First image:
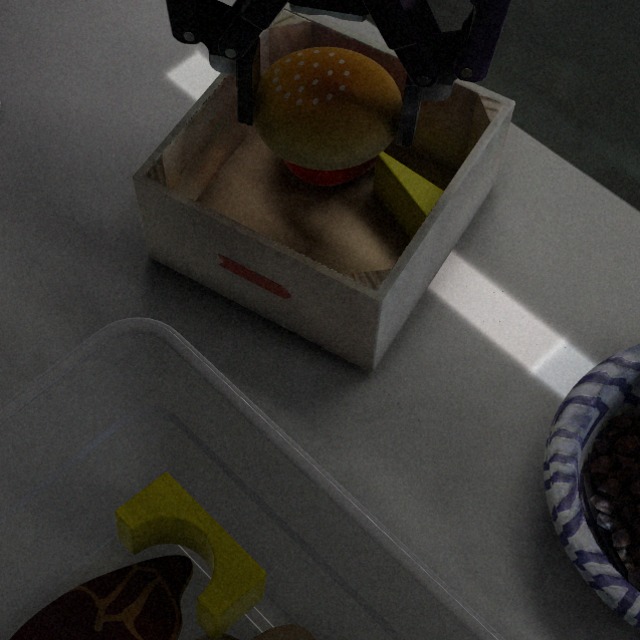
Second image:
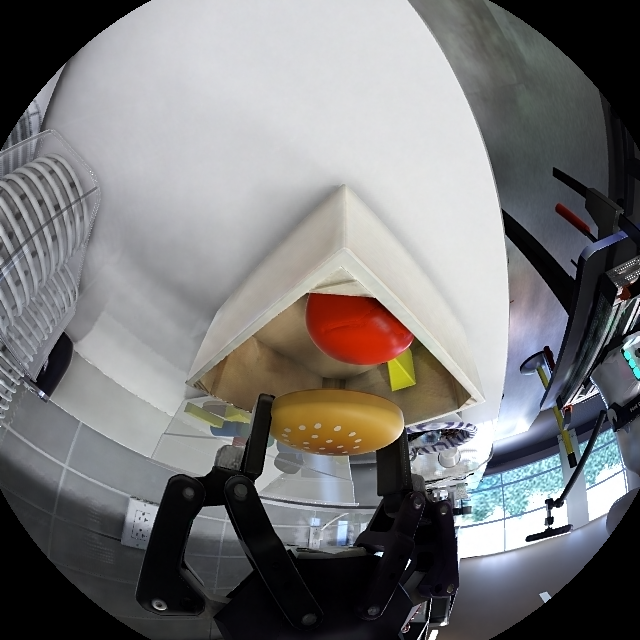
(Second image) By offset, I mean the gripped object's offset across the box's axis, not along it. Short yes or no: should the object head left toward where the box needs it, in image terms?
Yes

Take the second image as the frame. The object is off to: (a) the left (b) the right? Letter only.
b

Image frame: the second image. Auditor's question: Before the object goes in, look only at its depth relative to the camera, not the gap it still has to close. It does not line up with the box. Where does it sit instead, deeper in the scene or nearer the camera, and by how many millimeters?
Nearer the camera, 5 mm

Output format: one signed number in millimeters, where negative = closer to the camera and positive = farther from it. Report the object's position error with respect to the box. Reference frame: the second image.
-5

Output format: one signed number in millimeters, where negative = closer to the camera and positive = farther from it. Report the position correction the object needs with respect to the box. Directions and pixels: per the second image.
5
